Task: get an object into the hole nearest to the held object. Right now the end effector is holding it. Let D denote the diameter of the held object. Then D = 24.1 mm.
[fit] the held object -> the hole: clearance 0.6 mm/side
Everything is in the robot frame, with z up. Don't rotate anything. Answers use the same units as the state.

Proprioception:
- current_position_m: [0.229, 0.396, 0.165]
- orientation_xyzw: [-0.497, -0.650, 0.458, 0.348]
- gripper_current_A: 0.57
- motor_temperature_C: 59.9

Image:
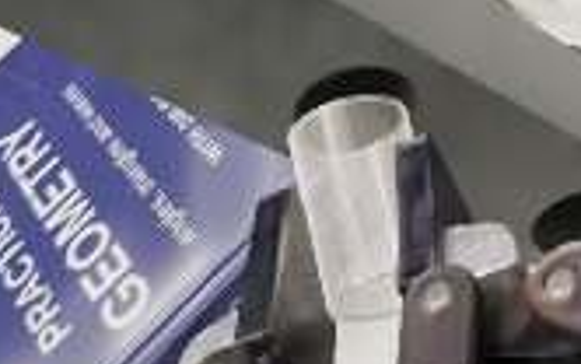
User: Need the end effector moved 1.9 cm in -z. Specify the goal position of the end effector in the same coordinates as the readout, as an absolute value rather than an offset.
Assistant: [0.229, 0.396, 0.146]
